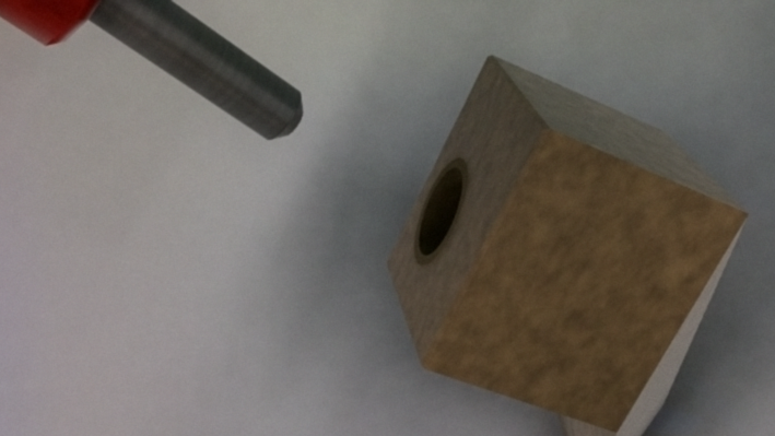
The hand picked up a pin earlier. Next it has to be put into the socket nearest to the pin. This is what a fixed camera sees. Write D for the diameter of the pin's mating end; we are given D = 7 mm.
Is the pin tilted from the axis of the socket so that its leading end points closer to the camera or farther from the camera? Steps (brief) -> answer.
If it were straight, the pin would be seen about 79° from end-on
It's seen about 70° from end-on
Its tail end leans 79 - 70 = 9° closer to the camera, so its leading end points farther from the camera
So: Farther

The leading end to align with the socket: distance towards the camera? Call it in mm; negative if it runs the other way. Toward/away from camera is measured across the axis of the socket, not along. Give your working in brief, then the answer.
Leading end at [293, 122], socket at [440, 211]
Gap along the axis ≈ 22.5 mm
Pushed straight in, it lands at [458, 187]
Its miss has a component of 8.6 px closer to the camera
Scale that way ≈ 2.56 px/mm
Offset = 8.6 / 2.56 = 3.4 mm
So: -3.4

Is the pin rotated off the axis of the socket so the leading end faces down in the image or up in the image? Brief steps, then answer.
Leading end at [293, 122]
20 mm back along its center line: [151, 24]
If it were straight, that would be at [130, 58]
The difference has a component of 37.9 px up in the image
At about 8.94 px/mm, that's 37.9 / 8.94 = 4.2 mm
Its tail end leans asin(4.2 / 20) = 12° that way, so its leading end points down in the image
So: Down
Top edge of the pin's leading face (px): [308, 98]
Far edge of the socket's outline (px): [426, 205]
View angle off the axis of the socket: 71°
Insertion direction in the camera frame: [0.88, 0.31, 0.36]
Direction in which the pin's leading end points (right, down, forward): [0.72, 0.46, 0.51]
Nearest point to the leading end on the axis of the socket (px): [277, 148]
